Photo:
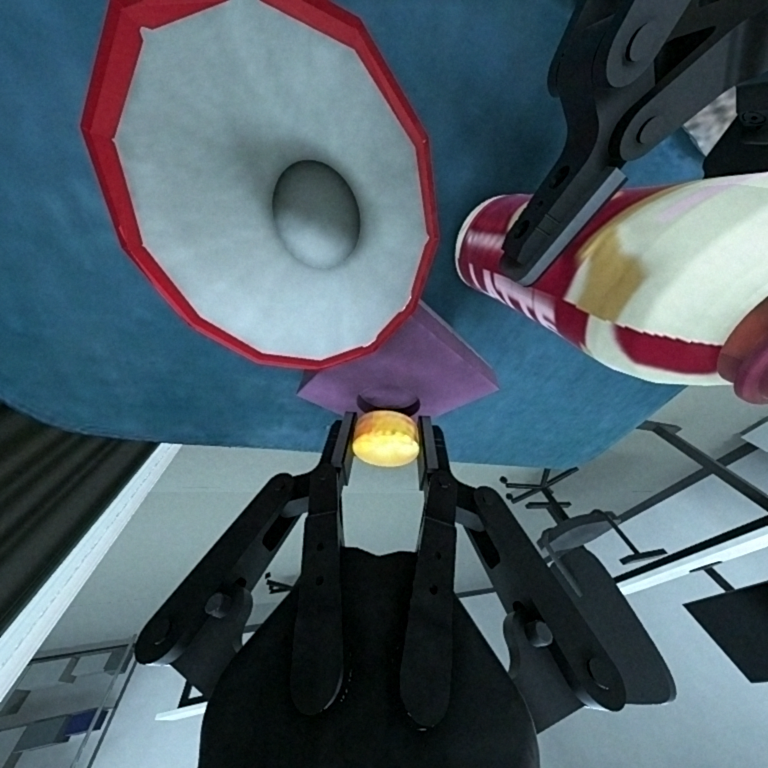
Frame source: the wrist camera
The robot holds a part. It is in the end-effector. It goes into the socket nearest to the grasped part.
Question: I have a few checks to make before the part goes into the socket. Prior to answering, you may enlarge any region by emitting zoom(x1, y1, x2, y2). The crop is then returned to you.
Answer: zoom(310, 350, 430, 470)
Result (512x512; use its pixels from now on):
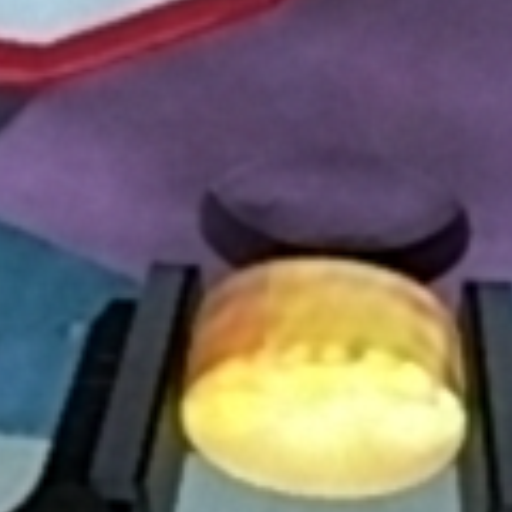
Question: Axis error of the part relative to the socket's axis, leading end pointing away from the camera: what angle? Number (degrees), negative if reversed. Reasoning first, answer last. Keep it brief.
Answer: If it were straight, the part would be seen about 63° from end-on
It's seen about 53° from end-on
Its rear end leans 63 - 53 = 10° closer to the camera, so its leading end points farther from the camera
=> 10
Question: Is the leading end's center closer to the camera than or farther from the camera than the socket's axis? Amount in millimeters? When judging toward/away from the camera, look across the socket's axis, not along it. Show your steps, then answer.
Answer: Leading end at x=324, y=335, socket at x=333, y=232
Gap along the axis ≈ 19.9 mm
Pushed straight in, it lands at x=333, y=222
Its miss has a component of 10.7 px closer to the camera
Scale that way ≈ 3.38 px/mm
Offset = 10.7 / 3.38 = 3.2 mm
=> Closer, 3.2 mm
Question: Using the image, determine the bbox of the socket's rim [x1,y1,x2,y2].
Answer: [197, 149, 471, 299]
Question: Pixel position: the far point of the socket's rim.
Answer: x=328, y=299
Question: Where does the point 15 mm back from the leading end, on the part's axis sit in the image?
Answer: x=319, y=425
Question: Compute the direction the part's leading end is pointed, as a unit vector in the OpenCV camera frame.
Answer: [0.06, -0.67, 0.74]
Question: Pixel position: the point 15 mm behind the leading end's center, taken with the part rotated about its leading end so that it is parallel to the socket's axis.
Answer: x=317, y=434
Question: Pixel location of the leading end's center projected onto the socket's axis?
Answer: x=325, y=345
